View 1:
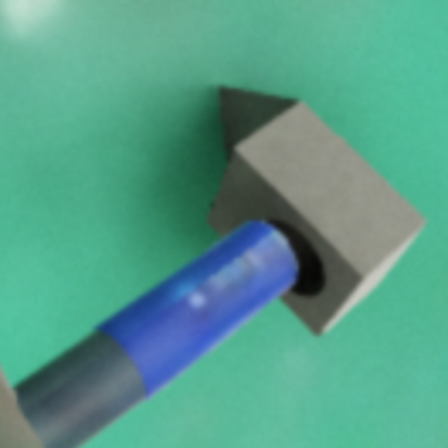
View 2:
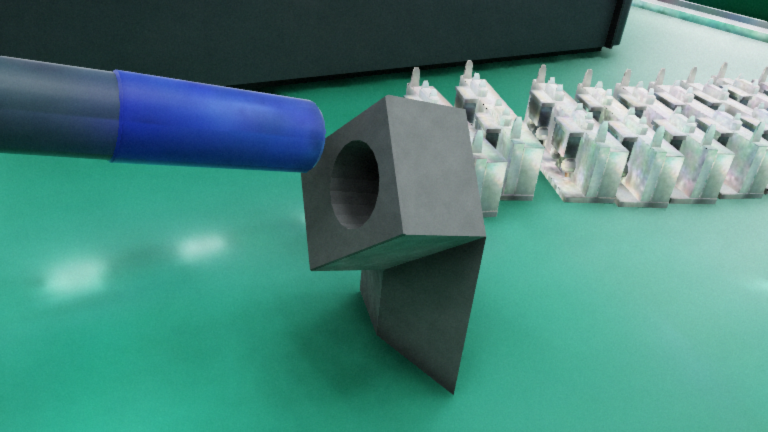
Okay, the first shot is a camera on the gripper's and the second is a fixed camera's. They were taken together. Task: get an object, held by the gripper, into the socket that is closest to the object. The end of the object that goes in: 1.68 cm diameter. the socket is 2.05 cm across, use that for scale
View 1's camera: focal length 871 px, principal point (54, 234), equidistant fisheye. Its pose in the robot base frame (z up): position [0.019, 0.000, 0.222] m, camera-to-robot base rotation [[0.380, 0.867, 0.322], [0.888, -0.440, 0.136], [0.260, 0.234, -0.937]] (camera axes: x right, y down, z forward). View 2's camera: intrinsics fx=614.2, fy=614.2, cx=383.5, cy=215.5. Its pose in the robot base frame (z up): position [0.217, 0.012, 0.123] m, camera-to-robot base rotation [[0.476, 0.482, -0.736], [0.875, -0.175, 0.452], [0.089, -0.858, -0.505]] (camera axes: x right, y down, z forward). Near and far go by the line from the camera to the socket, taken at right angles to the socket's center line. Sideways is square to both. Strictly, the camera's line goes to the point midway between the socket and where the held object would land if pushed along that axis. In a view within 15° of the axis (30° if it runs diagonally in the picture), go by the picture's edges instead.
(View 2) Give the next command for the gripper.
Shift the object 10 mm toward the bottom of the picture and 6 mm toward the viewer. Then guide it straight in.
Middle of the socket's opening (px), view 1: (290, 259)
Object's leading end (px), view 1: (272, 251)
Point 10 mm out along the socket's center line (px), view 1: (260, 282)
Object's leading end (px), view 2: (309, 137)
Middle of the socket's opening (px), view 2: (353, 184)
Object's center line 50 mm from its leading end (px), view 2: (65, 112)
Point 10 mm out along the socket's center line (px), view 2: (315, 181)
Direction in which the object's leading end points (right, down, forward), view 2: [0.82, 0.02, 0.58]
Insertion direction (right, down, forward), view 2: [0.81, 0.04, 0.59]
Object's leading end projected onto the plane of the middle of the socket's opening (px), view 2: (344, 141)
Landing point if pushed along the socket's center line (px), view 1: (300, 228)
